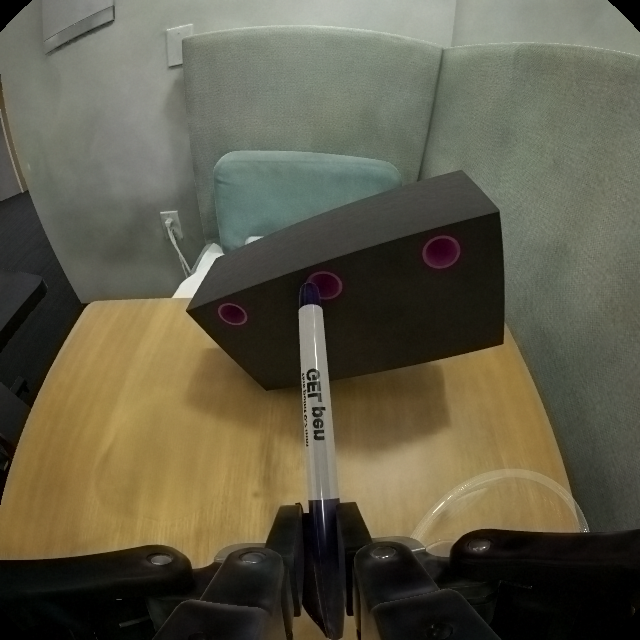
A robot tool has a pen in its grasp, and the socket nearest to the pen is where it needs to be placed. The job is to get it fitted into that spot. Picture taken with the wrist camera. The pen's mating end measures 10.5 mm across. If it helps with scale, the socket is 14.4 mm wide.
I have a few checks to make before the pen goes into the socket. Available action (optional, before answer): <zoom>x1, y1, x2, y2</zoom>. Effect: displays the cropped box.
<zoom>260, 250, 370, 360</zoom>
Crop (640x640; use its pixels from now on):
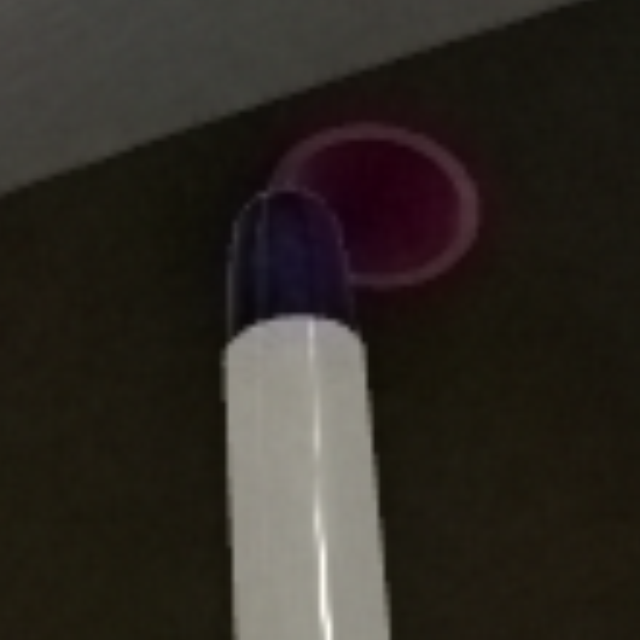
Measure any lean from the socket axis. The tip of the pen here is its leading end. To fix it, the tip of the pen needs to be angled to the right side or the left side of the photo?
It needs to be angled to the right side.
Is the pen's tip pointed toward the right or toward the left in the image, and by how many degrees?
Toward the left, 11°
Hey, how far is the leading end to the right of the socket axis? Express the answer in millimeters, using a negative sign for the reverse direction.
-7
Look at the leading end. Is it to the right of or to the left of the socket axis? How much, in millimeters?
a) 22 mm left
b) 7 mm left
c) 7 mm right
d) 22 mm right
b
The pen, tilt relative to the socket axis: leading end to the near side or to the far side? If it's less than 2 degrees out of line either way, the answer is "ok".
near side
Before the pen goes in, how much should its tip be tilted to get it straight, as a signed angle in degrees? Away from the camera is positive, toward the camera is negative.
+10°
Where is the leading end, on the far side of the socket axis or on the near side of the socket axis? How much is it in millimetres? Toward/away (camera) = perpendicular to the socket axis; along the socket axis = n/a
0 mm
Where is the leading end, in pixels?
(285, 207)
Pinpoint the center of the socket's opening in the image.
(372, 209)
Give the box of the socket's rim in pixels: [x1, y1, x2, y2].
[283, 138, 462, 275]
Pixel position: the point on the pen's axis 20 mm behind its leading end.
(297, 420)
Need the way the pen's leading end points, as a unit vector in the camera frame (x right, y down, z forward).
[-0.07, -0.84, 0.54]
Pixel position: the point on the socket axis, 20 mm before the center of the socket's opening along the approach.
(348, 385)
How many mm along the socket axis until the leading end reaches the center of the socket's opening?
2 mm
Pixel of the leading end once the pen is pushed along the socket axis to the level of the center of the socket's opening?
(287, 192)
